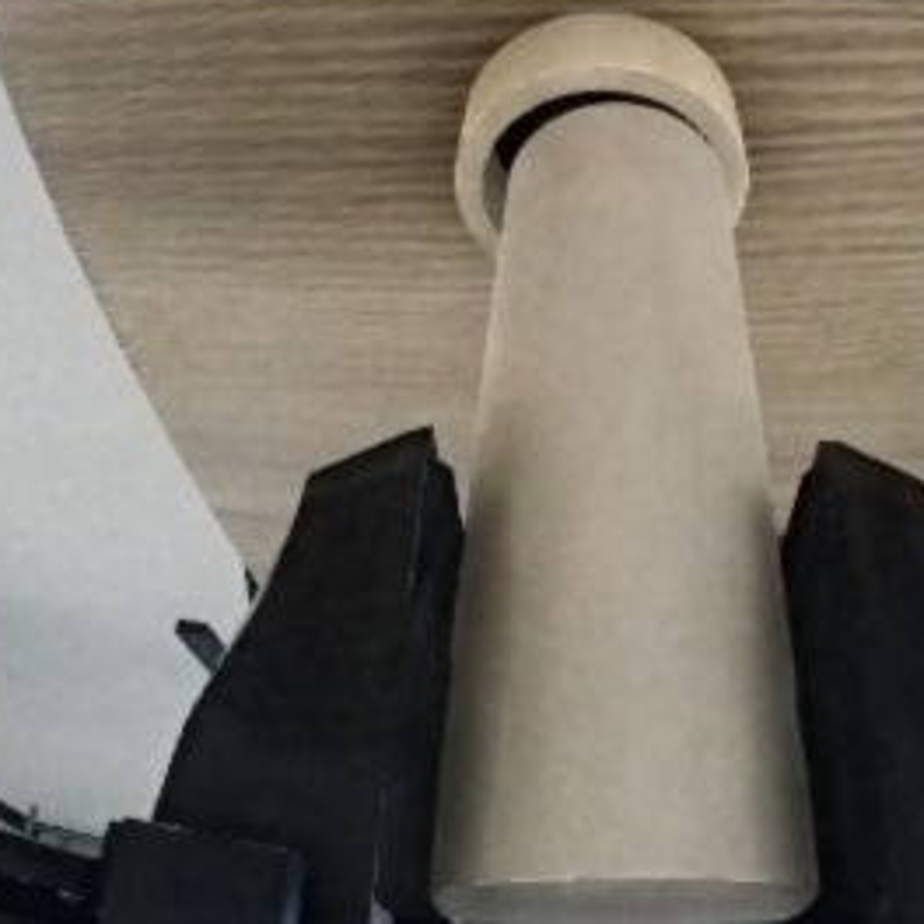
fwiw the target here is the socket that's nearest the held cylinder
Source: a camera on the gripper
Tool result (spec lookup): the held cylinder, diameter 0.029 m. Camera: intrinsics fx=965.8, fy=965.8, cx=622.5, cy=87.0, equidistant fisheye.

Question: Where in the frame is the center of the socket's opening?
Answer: (601, 191)
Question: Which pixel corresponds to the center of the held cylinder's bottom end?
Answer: (616, 193)
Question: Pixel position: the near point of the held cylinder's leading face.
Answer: (614, 101)
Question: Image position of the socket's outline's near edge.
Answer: (599, 90)
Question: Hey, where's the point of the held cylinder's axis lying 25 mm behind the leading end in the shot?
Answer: (617, 324)
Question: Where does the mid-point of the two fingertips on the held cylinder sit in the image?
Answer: (620, 511)
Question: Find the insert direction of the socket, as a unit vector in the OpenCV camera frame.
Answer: [-0.03, -0.53, 0.84]
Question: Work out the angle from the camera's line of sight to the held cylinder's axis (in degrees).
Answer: 37 degrees
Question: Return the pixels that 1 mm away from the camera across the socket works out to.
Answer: 5.7
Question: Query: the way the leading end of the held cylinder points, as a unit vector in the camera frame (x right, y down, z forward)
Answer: [-0.01, -0.51, 0.86]
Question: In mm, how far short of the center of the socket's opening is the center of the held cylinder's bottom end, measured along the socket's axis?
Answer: 3 mm
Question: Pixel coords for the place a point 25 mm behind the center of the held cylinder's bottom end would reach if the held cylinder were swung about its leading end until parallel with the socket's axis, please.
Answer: (620, 328)
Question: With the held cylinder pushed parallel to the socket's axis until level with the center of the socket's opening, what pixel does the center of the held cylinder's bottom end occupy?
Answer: (616, 180)
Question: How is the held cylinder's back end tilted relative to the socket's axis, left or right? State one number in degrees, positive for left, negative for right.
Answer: 1
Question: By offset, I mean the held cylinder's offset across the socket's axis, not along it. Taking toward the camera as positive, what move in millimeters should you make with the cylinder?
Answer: -2 mm
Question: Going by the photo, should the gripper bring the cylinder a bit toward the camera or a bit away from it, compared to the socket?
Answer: A bit away from the camera, 2 mm.
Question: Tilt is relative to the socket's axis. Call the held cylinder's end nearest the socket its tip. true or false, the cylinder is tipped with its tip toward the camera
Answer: false
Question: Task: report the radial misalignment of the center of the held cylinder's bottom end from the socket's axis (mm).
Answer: 3 mm
